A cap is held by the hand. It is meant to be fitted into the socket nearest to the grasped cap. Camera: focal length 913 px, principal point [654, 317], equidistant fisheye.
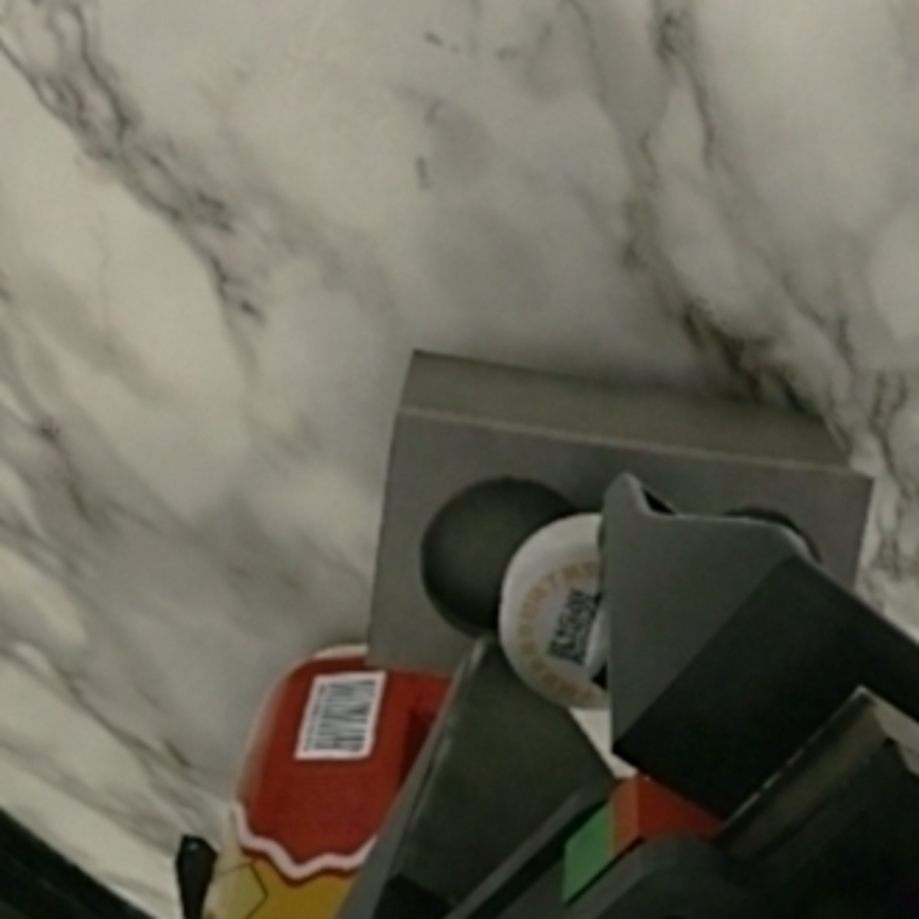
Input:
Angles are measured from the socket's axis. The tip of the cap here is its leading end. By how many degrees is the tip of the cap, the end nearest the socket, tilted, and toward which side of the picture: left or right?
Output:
11° to the right

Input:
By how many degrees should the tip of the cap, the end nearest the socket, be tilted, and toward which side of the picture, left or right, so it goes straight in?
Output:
11° to the left

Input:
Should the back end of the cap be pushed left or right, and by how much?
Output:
Right, 11°

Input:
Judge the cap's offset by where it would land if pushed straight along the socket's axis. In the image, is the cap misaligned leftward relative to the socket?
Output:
No

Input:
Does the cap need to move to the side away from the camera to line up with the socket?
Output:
No

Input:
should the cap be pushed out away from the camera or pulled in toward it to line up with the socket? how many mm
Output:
pulled in toward the camera, 7.6 mm
